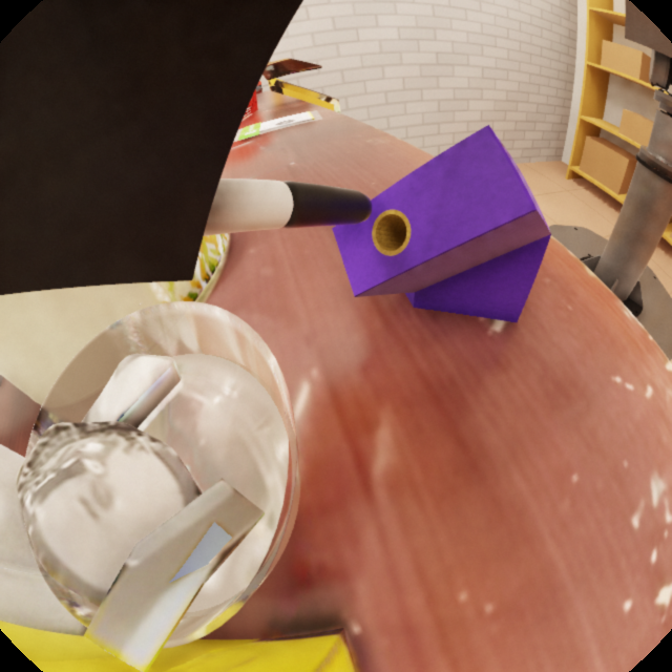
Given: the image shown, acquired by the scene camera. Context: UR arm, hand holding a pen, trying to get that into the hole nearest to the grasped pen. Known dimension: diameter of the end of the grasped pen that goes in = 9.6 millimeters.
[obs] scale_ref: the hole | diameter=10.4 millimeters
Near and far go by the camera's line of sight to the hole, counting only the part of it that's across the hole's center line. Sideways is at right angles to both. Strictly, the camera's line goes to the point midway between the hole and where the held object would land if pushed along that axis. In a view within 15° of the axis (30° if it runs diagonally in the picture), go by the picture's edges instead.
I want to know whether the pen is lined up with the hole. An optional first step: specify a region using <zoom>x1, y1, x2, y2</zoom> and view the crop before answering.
<zoom>270, 110, 460, 300</zoom>
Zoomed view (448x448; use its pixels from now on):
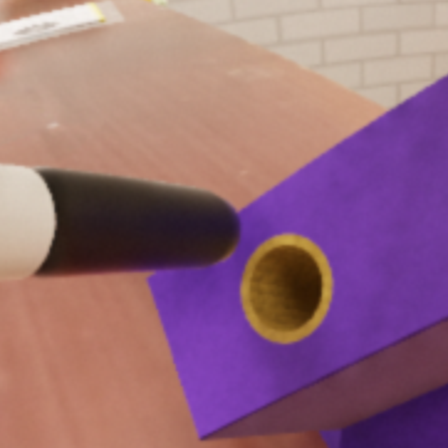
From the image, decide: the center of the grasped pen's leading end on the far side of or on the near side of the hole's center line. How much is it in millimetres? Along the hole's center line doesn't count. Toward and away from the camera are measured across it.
5.7 mm to the far side
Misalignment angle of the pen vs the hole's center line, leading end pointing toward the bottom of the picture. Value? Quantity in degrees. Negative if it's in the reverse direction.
-6
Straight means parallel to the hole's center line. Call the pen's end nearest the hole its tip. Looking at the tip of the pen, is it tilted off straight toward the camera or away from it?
Away
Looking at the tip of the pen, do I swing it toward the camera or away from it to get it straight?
Toward
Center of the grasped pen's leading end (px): x=217, y=230
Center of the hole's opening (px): x=284, y=288
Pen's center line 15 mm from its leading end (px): x=128, y=225
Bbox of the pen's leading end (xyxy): [188, 195, 246, 264]
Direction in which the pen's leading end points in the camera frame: [0.64, -0.29, 0.72]
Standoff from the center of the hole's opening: 7.2 mm
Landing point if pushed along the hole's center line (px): x=255, y=239
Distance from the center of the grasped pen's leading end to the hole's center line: 7.6 mm
